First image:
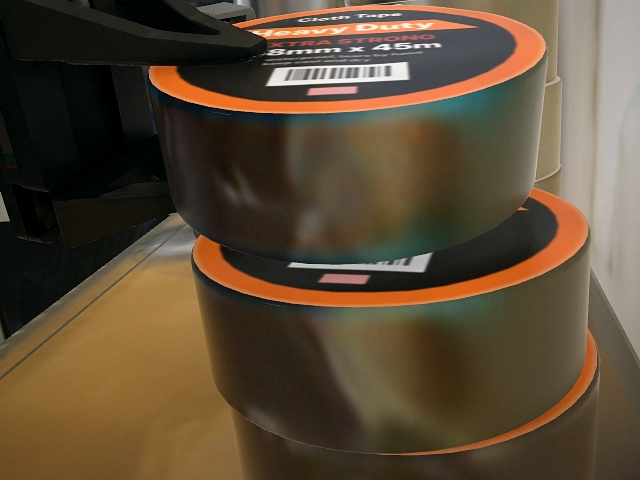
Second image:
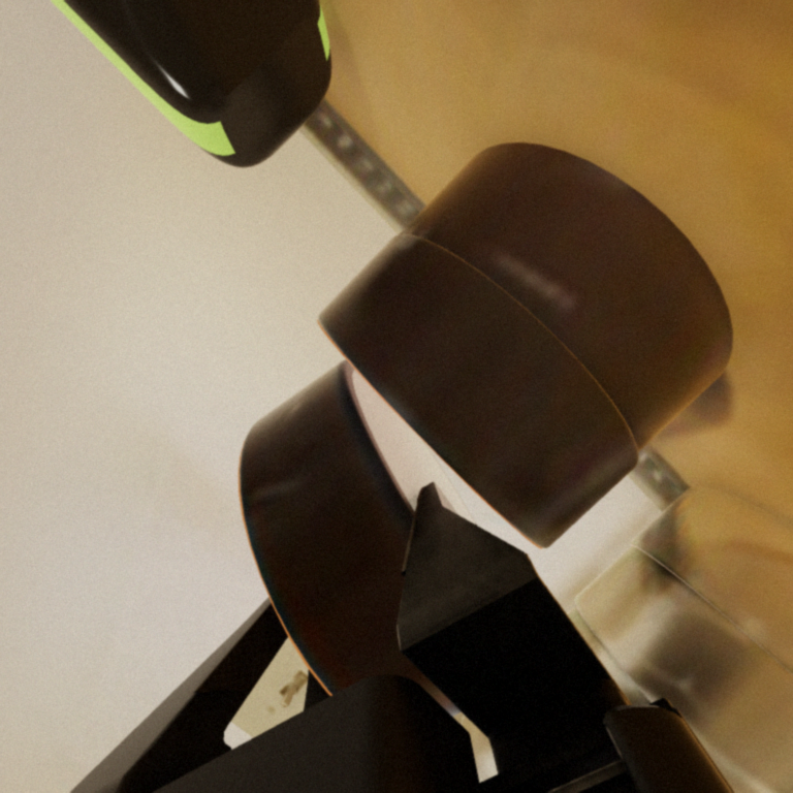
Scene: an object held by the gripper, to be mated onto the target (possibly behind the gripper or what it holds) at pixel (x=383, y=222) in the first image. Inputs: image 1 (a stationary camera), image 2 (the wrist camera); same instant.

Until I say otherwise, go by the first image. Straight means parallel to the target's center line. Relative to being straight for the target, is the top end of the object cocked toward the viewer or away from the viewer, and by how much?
Toward the viewer, 11.0°

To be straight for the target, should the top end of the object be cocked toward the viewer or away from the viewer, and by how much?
Away from the viewer, 11.0°

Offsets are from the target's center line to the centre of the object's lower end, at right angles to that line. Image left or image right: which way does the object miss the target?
Image left

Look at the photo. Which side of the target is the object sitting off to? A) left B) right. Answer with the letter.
A

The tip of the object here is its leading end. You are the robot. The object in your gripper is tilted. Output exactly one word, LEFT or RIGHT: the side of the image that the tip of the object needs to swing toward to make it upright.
RIGHT

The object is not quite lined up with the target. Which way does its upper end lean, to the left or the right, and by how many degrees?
To the right, 1.6°

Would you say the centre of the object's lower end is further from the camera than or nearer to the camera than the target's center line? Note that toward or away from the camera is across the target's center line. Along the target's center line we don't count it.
further

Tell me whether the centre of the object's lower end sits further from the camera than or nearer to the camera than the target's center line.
further
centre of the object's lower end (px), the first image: x=349, y=168
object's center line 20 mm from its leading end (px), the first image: x=346, y=117
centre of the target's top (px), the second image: x=426, y=425
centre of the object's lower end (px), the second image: x=437, y=489
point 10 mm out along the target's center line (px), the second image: x=410, y=441
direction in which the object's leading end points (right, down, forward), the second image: [0.82, -0.56, -0.10]
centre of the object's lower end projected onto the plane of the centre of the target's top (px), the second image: x=463, y=464
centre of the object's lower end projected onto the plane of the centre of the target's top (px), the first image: x=352, y=207
